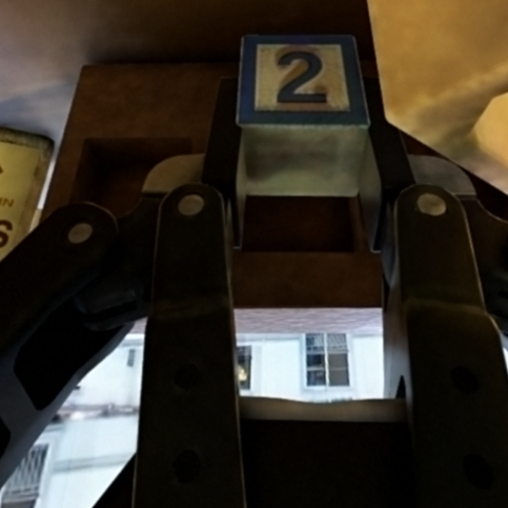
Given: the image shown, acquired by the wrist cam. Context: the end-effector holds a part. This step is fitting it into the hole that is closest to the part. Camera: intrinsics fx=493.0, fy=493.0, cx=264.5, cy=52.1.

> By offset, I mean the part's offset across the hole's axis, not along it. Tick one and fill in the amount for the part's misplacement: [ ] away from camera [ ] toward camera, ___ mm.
Away from camera, 8.1 mm
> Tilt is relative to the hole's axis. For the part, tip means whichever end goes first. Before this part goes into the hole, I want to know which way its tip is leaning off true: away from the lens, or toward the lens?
Toward the lens
